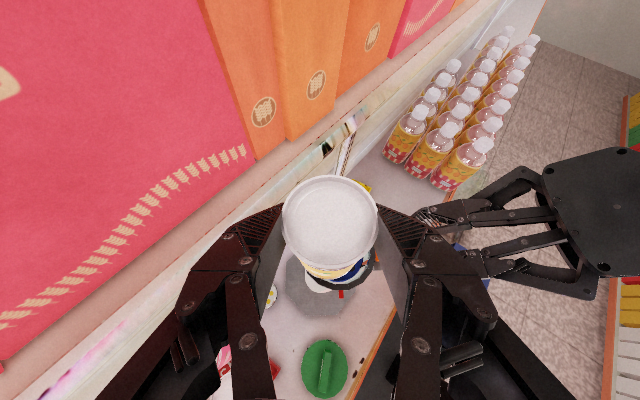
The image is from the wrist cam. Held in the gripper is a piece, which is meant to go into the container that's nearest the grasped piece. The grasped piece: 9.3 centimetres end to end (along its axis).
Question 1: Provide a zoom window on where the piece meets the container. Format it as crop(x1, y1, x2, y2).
crop(260, 190, 390, 320)
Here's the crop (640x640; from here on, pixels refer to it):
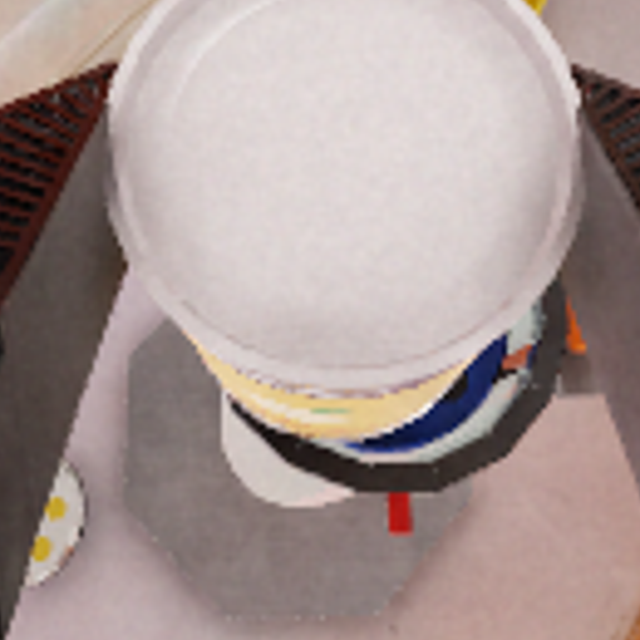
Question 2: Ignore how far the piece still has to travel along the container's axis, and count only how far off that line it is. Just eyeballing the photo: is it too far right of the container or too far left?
It's too far left.
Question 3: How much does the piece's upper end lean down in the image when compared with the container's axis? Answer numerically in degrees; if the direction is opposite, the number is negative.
+1
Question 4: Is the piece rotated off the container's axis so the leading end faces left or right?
right
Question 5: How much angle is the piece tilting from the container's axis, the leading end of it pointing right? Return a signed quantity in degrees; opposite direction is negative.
+5
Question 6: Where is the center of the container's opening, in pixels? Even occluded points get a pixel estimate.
x=387, y=293
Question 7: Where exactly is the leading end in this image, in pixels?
x=334, y=285
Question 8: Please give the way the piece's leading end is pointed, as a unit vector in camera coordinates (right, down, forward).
[0.02, 0.41, 0.91]
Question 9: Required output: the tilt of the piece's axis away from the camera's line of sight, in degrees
12
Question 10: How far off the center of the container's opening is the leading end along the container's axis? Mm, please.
Can't tell exactly when looking along the axis: probably 0 to 18 mm. A look from the side would settle it.
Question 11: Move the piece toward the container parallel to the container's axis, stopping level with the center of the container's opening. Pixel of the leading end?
x=332, y=289
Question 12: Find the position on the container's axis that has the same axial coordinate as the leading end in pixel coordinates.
x=389, y=290
